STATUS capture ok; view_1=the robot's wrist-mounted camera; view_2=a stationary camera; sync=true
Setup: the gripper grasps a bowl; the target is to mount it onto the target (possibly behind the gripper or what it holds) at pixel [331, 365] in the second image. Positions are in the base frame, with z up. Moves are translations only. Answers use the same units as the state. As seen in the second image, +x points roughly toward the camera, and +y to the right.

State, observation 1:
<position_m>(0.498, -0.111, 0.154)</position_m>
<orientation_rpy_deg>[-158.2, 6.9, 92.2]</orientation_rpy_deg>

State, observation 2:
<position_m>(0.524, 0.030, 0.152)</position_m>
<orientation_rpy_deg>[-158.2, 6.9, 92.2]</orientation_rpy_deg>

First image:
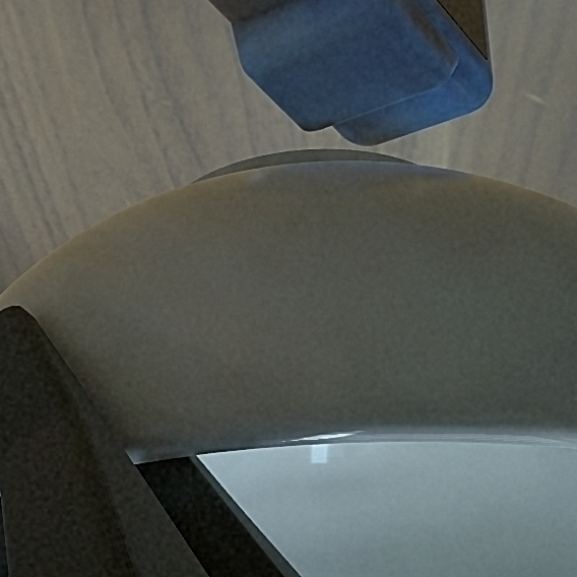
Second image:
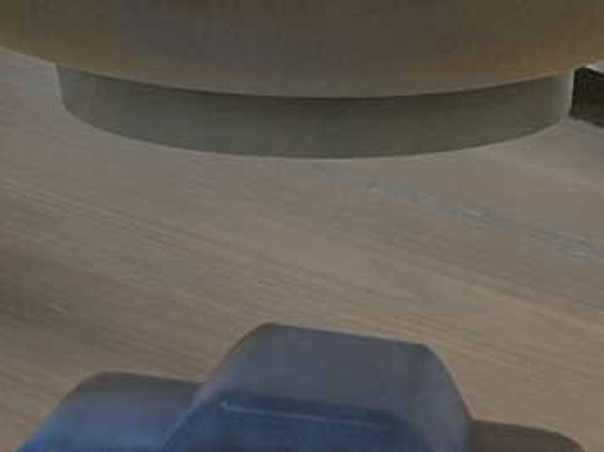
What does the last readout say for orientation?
[-158.2, 6.9, 92.2]
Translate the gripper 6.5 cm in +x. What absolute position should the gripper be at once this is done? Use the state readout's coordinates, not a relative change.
(0.589, 0.030, 0.152)
